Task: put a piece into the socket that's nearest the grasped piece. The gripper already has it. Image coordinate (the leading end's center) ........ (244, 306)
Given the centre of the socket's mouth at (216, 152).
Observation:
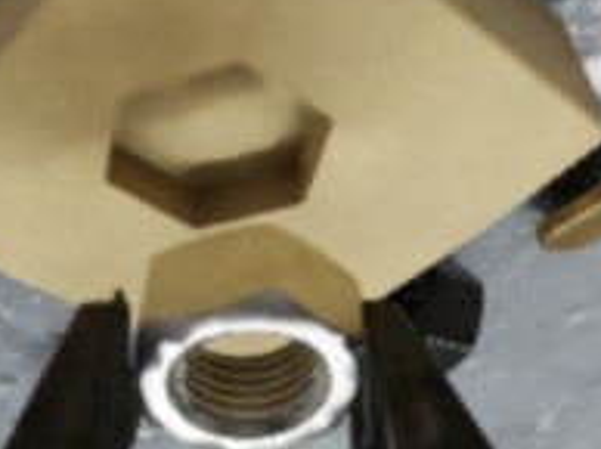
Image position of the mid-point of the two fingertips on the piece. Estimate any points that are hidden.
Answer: (245, 351)

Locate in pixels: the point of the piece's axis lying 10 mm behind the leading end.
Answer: (247, 367)

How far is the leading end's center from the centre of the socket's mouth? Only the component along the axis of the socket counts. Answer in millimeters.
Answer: 19.6 mm

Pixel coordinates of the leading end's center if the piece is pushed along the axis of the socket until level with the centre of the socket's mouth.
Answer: (240, 183)

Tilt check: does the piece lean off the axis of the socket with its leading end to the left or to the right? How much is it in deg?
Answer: 0 deg

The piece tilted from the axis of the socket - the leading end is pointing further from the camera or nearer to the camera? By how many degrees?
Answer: 12 deg further

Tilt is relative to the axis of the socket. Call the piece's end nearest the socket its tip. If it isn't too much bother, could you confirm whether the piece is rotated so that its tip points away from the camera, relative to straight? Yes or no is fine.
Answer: Yes

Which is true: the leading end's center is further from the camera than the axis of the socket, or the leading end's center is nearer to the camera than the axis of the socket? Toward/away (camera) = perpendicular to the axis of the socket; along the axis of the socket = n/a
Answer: Further

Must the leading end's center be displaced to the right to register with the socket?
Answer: No

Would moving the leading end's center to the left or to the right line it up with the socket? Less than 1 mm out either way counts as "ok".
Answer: Left
